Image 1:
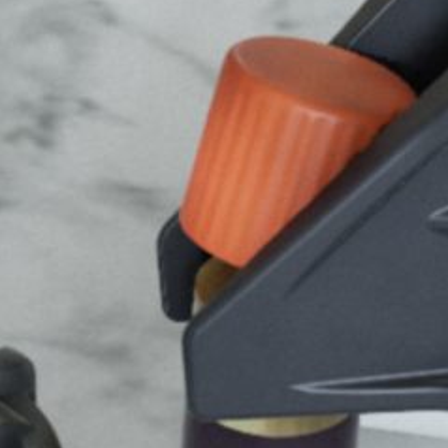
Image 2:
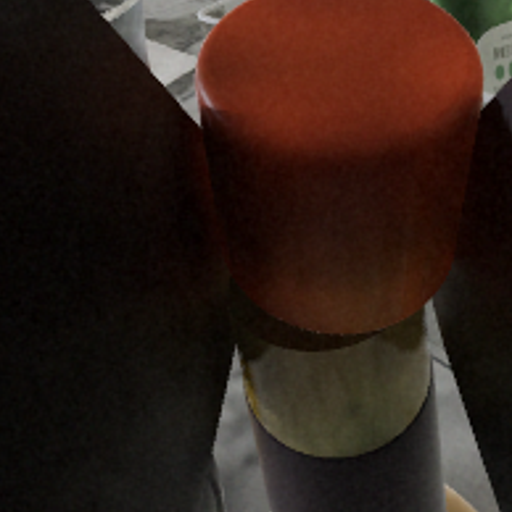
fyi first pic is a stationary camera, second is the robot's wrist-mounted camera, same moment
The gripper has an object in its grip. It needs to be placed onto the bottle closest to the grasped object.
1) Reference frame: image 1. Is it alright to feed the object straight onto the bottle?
Not yet. Tilt the object's upper end 11° to the left and 9° nearer to the camera, pivoting on its leading end. Shift the object 1.0 mm to the right and 2.1 mm nearer to the camera. Then guide it straight on.
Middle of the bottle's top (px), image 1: x=281, y=286
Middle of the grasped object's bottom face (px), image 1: x=276, y=241
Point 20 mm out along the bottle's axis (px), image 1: x=292, y=140
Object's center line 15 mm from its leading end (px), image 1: x=309, y=126
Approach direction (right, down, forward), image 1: [-0.12, 0.86, 0.50]
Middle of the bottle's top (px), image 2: x=320, y=262
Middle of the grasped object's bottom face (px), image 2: x=335, y=218
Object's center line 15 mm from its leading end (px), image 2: x=336, y=109
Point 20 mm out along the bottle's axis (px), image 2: x=292, y=95
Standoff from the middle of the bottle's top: 5.0 mm
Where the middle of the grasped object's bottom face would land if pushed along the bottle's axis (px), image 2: x=341, y=256
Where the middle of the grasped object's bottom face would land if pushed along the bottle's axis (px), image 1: x=274, y=276
